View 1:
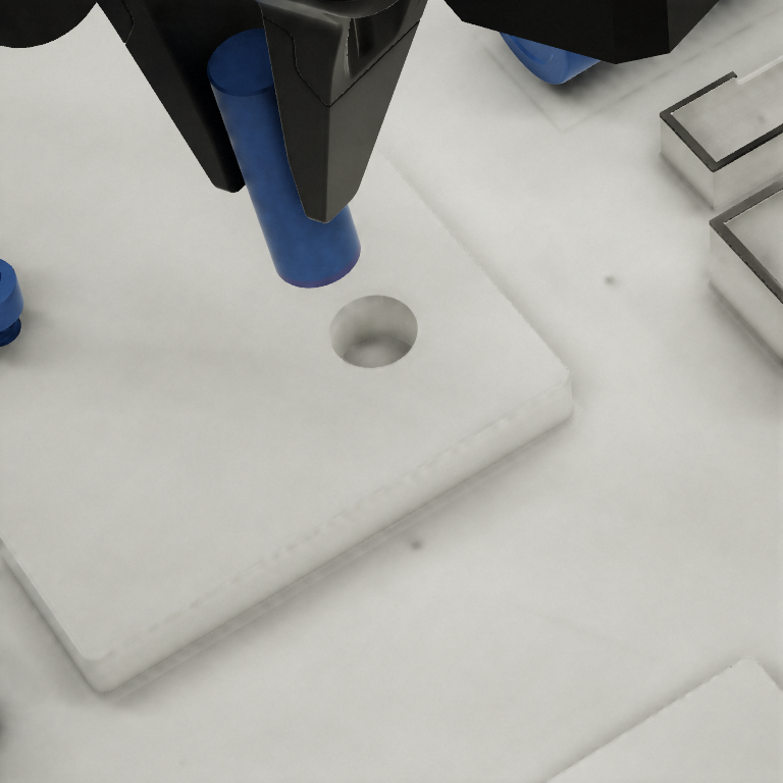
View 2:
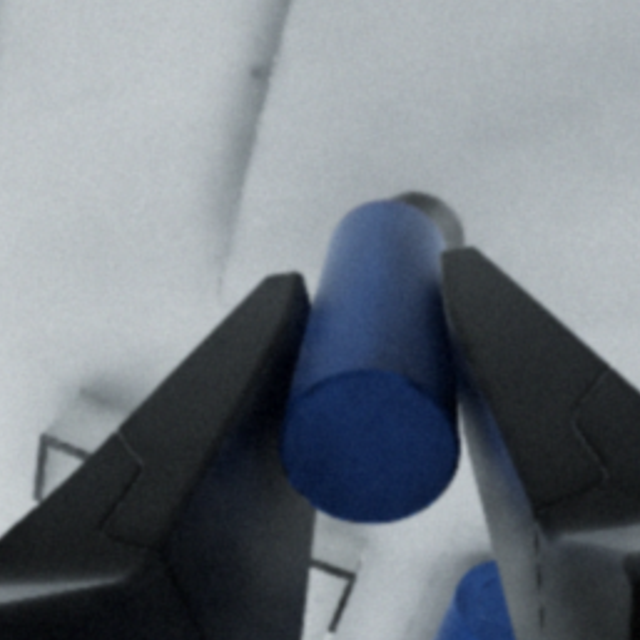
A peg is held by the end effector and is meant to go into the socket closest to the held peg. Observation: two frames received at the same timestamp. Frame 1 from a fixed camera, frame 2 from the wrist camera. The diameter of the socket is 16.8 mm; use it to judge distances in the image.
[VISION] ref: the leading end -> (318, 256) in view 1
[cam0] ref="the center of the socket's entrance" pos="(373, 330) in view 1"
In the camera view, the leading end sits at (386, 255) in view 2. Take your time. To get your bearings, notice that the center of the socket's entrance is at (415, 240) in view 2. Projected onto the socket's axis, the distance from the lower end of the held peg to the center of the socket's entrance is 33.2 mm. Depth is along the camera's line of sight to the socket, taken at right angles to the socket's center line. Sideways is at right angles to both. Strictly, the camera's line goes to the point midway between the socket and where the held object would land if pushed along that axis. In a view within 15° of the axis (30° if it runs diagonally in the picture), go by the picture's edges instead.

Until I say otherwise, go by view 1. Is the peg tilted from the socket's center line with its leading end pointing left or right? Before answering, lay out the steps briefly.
Leading end at (318, 256)
50 mm back along its center line: (250, 60)
If it were straight, that would be at (285, 76)
The difference has a component of 31.8 px left
At about 5.97 px/mm, that's 31.8 / 5.97 = 5.3 mm
Its rear end leans asin(5.3 / 50) = 6° that way, so its leading end points right
Final answer: Right

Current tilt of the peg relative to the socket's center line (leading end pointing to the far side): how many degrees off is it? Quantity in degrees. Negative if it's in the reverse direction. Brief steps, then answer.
Leading end at (318, 256)
50 mm back along its center line: (250, 60)
If it were straight, that would be at (285, 76)
The difference has a component of 24.5 px to the far side
At about 4.53 px/mm, that's 24.5 / 4.53 = 5.4 mm
Its rear end leans asin(5.4 / 50) = 6° that way, so its leading end points to the near side
Final answer: -6

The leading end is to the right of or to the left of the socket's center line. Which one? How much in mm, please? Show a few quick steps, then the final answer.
Leading end at (318, 256), socket at (373, 330)
Gap along the axis ≈ 33.2 mm
Pushed straight in, it lands at (337, 361)
Its miss has a component of 40.5 px left
Scale that way ≈ 5.28 px/mm
Offset = 40.5 / 5.28 = 7.7 mm
Final answer: Left, 7.7 mm

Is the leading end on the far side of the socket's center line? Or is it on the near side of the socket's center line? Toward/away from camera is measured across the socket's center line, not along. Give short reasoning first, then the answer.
View 1: leading end at (318, 256), socket at (373, 330)
View 2: leading end at (386, 255), socket at (415, 240)
Let g be the gap along the axis, d the offset away from view 1's camera, and s the offset to the right in view 1
s ≈ -7.7 mm
In view 1 it looks 14.8 mm out along the axis: 0.59 g + 0.81 d + 0.01 s = 14.8
In view 2 it looks -2.7 mm across the axis (right is positive): 0.94 d - 0.35 s = -2.7
Solving: g = 33.1 mm, d = -5.7 mm
Final answer: Near side
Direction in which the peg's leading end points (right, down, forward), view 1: [0.21, 0.63, 0.75]
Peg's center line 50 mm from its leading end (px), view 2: (377, 450)
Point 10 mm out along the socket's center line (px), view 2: (406, 261)
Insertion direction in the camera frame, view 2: [0.23, -0.43, 0.87]
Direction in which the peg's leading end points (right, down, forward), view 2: [0.08, -0.43, 0.90]
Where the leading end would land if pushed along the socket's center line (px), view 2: (420, 186)
